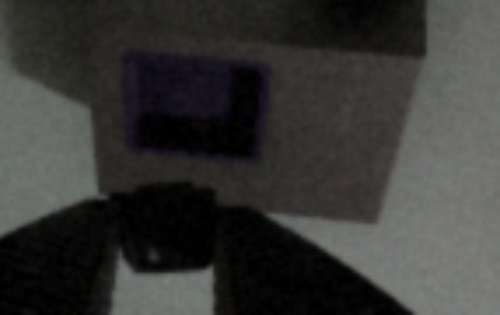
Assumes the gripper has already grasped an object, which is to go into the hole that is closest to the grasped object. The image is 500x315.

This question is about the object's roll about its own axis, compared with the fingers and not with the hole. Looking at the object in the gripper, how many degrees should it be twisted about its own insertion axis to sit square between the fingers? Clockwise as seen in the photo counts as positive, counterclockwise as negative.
9°
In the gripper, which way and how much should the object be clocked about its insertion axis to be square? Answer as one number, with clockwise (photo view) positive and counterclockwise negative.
9°
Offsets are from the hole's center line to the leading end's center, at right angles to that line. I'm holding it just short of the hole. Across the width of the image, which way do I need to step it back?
To the right.
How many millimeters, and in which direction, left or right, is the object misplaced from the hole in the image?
1.8 mm, left
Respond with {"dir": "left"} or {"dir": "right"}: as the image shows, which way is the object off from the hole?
{"dir": "left"}
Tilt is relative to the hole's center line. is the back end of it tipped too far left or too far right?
right
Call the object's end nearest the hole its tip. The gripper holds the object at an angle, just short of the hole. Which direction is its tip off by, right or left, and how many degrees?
Left, 6 degrees
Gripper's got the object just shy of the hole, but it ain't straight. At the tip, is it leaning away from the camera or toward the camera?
Away
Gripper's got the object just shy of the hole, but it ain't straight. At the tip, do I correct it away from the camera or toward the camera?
Toward
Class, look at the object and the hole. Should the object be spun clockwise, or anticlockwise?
clockwise
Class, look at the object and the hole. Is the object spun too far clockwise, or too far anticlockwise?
anticlockwise
